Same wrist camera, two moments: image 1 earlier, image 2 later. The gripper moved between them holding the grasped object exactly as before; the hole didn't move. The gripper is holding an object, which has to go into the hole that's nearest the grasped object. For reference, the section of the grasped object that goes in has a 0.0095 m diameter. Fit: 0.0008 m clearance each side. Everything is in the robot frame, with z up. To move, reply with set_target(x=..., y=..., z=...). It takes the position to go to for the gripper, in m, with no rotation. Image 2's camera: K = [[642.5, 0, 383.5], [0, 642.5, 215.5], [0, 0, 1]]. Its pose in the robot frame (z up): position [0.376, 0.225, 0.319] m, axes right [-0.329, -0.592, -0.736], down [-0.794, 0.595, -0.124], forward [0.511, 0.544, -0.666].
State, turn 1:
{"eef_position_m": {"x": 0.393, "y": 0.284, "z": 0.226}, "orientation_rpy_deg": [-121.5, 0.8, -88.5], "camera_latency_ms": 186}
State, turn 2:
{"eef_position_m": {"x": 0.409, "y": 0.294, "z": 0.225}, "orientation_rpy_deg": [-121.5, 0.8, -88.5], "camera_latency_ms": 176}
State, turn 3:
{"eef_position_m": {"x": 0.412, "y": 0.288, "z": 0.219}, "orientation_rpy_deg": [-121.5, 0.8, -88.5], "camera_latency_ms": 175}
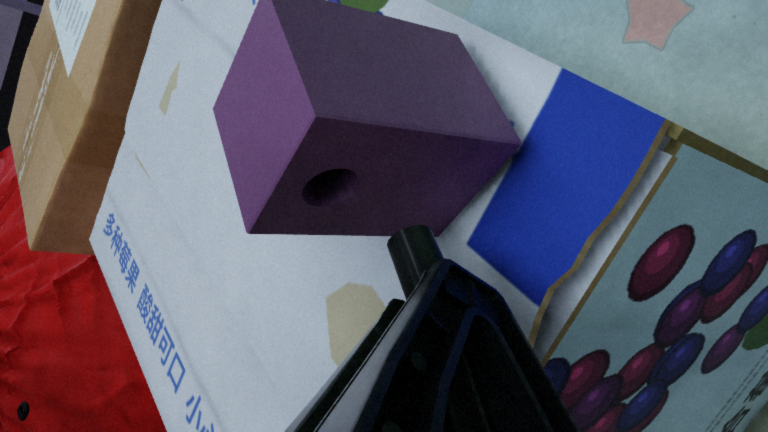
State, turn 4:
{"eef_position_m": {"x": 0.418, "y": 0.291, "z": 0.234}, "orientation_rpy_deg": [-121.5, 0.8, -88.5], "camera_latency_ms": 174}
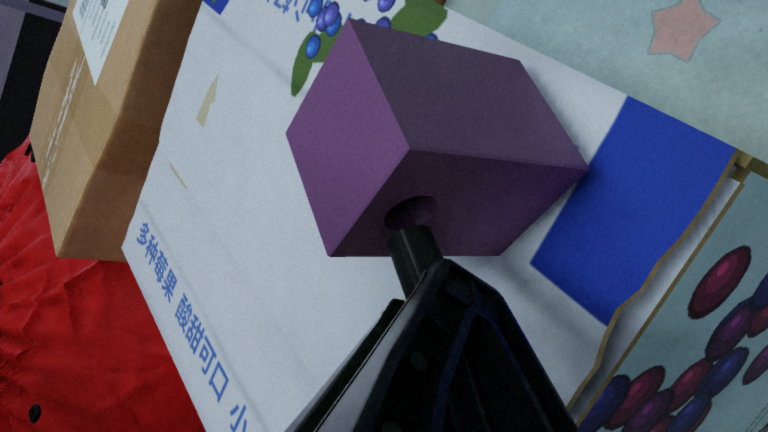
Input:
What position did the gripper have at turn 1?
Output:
{"x": 0.393, "y": 0.284, "z": 0.226}
